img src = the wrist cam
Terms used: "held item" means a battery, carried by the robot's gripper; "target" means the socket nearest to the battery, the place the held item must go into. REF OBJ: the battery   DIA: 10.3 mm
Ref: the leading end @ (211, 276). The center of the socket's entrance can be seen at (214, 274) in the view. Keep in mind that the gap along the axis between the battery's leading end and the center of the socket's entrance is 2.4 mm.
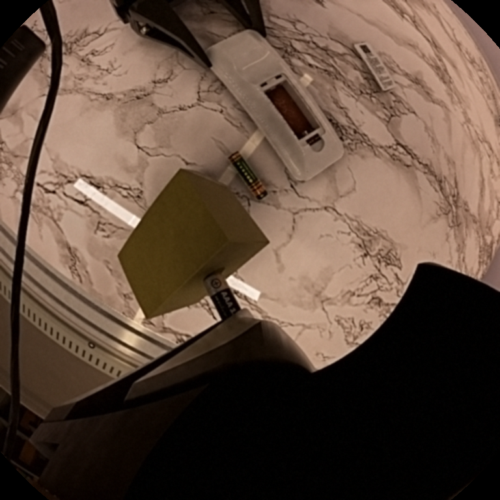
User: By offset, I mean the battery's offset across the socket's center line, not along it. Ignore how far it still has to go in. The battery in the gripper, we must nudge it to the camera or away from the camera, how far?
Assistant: Away from the camera, 9 mm.

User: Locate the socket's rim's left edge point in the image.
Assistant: (203, 281)

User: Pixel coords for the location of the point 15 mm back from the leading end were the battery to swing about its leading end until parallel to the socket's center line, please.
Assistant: (229, 303)

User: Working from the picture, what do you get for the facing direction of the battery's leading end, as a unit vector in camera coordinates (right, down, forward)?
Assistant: [-0.48, -0.82, 0.32]

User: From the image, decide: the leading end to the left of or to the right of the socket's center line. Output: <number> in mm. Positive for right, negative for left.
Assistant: -1

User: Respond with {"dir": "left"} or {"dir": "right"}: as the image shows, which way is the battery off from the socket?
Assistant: {"dir": "left"}

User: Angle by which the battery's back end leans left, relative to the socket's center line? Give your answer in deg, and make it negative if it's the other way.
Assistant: 5.7

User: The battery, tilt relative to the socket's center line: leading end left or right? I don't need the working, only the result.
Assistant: Right

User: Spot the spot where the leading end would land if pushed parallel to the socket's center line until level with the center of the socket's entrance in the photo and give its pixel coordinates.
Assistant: (209, 272)
